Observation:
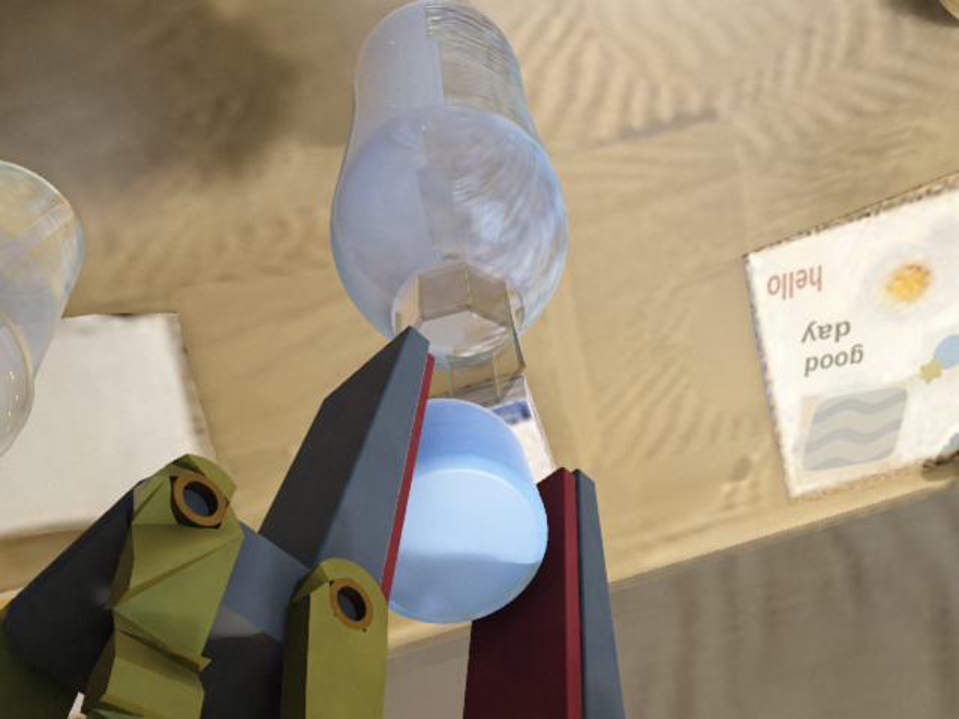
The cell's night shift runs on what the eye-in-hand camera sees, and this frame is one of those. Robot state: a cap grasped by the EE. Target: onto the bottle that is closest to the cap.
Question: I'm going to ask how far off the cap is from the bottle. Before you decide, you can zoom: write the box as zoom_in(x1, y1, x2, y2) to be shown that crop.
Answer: zoom_in(200, 230, 620, 650)
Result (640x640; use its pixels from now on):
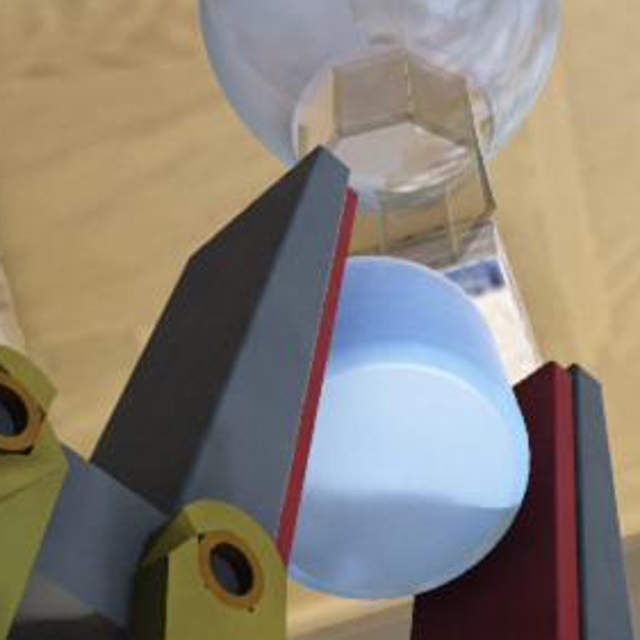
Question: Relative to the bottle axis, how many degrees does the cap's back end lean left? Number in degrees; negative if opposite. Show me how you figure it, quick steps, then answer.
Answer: Leading end at (363, 378)
20 mm back along its center line: (382, 470)
If it were straight, that would be at (367, 499)
The difference has a component of 16.5 px right
At about 9.58 px/mm, that's 16.5 / 9.58 = 1.7 mm
Its back end leans asin(1.7 / 20) = 5° that way, so its leading end points left
Answer: -5
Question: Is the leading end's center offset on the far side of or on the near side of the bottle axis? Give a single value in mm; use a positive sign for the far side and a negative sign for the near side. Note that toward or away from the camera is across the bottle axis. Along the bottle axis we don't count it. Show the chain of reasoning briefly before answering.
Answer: Leading end at (363, 378), bottle at (397, 200)
Gap along the axis ≈ 30.1 mm
Pushed straight on, it lands at (357, 235)
Its miss has a component of 33.1 px to the far side
Scale that way ≈ 6.31 px/mm
Offset = 33.1 / 6.31 = 5.2 mm
Answer: +5.2
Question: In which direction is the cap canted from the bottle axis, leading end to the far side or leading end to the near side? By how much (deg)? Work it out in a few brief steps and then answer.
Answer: If it were straight, the cap would be seen about 39° from end-on
It's seen about 29° from end-on
Its back end leans 39 - 29 = 10° to the near side, so its leading end points to the far side
Answer: far side, 10°
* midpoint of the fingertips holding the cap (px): (396, 339)
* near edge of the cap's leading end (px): (352, 253)
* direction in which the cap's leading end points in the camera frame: [-0.14, -0.36, 0.92]
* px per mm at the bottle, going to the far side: 6.4
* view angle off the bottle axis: 32°
